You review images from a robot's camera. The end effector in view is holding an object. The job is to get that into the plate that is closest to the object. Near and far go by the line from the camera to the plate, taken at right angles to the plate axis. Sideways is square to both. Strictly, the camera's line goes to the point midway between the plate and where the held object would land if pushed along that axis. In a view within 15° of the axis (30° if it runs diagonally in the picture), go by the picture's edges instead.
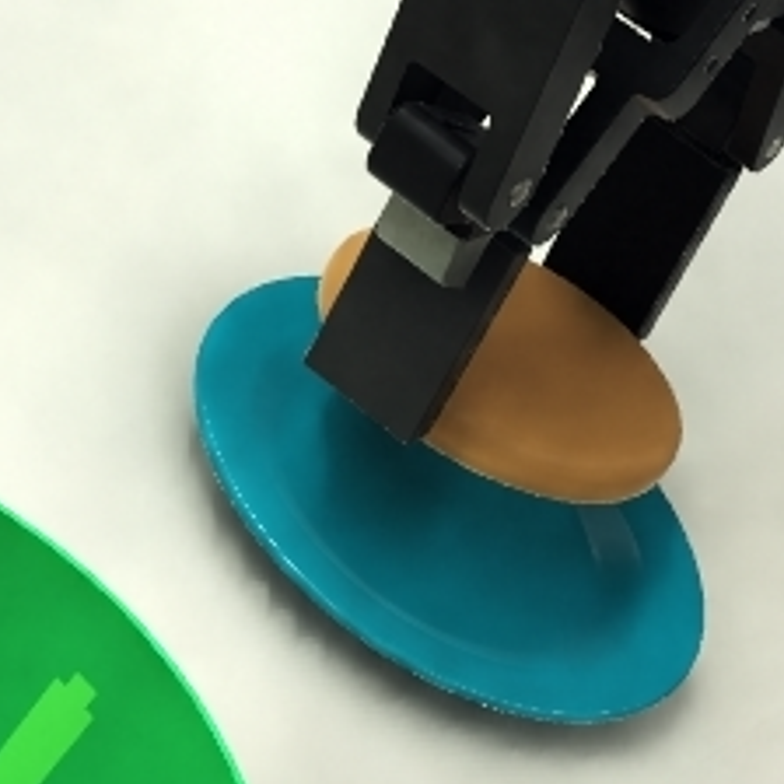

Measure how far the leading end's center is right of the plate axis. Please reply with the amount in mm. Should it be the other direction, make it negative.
-6
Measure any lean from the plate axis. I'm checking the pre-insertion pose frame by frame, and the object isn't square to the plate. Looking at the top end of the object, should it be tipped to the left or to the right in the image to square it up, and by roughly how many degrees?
To the right, about 5°
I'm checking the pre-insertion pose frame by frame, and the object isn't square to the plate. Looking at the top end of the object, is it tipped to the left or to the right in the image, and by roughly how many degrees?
To the left, about 5°
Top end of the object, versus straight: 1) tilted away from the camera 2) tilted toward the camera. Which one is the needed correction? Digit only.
2
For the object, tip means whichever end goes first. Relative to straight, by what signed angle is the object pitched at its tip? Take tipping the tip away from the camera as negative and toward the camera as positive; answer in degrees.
+4°
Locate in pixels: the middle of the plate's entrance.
(458, 481)
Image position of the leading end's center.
(487, 381)
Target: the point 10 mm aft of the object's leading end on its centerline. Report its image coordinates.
(515, 335)
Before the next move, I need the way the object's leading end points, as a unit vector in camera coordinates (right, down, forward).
[-0.44, 0.76, 0.48]
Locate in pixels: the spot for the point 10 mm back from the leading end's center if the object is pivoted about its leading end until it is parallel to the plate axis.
(519, 339)
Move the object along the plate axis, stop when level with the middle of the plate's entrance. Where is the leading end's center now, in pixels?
(430, 456)
